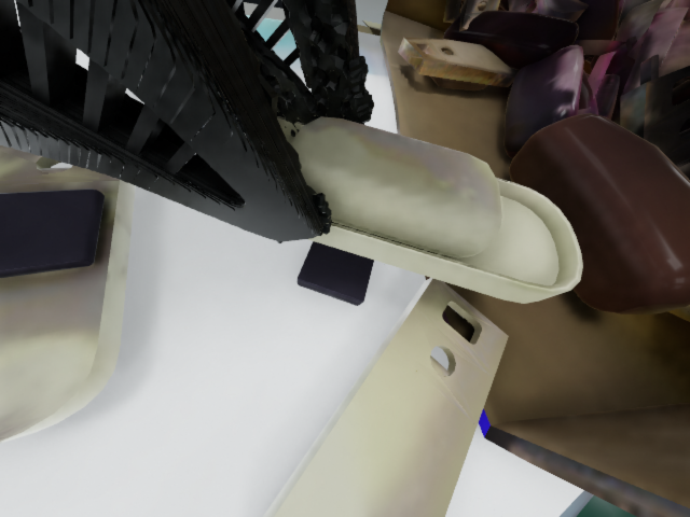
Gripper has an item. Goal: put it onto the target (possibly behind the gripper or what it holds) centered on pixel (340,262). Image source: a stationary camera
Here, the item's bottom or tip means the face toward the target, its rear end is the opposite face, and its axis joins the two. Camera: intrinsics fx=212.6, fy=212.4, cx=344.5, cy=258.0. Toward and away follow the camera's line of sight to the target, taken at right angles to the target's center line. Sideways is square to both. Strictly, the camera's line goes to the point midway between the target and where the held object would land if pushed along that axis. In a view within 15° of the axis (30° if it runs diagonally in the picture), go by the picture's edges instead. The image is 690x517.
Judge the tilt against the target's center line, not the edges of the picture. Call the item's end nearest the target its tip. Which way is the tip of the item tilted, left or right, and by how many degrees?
Right, 7 degrees

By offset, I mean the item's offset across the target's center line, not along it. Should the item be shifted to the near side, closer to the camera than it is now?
Yes

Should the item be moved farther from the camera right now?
No

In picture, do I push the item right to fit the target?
Yes

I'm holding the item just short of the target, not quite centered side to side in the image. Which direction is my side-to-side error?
Leftward.
